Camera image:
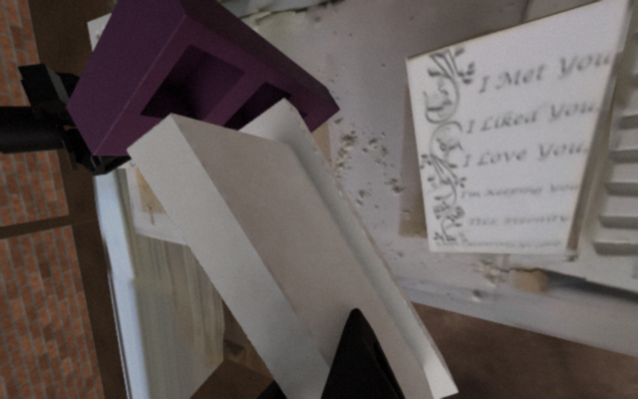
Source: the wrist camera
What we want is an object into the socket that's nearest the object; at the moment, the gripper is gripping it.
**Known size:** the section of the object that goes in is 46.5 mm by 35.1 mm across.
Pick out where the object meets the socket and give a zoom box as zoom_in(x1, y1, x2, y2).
zoom_in(170, 90, 420, 340)
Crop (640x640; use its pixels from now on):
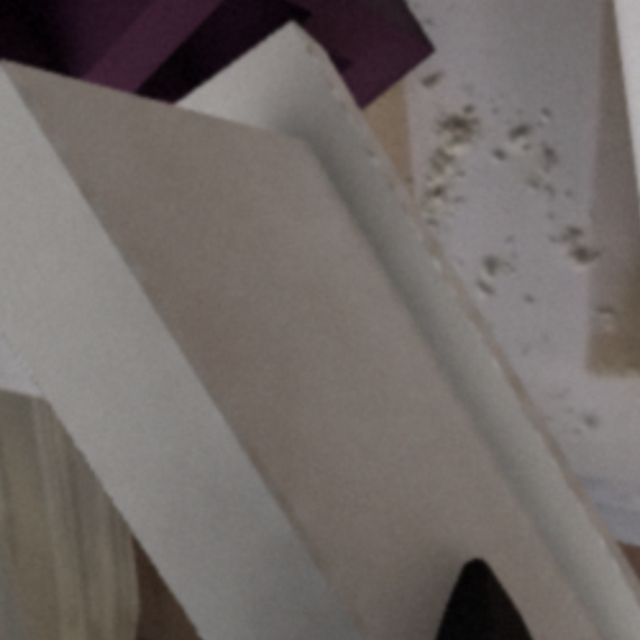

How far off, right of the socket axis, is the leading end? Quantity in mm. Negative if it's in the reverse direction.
2.0

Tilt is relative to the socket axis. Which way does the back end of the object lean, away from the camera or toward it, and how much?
Away from the camera, 6 degrees.

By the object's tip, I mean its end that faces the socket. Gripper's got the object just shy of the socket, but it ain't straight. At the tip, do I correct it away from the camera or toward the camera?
Away

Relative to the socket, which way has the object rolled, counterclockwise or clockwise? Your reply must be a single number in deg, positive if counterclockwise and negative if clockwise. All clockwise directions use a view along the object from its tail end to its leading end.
-12

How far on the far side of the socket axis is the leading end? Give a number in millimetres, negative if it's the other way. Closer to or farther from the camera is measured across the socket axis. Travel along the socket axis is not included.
0.6

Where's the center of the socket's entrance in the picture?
(225, 52)

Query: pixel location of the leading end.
(247, 76)

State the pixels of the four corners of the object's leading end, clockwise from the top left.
(162, 111), (292, 18), (323, 47), (213, 123)

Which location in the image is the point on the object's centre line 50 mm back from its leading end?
(331, 214)

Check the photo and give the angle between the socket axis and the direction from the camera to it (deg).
62°

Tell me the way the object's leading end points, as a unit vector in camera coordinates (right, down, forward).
[-0.51, -0.86, -0.06]

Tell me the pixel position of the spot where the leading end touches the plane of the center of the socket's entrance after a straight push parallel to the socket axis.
(231, 50)

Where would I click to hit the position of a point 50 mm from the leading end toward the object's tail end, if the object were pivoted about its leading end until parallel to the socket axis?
(330, 212)
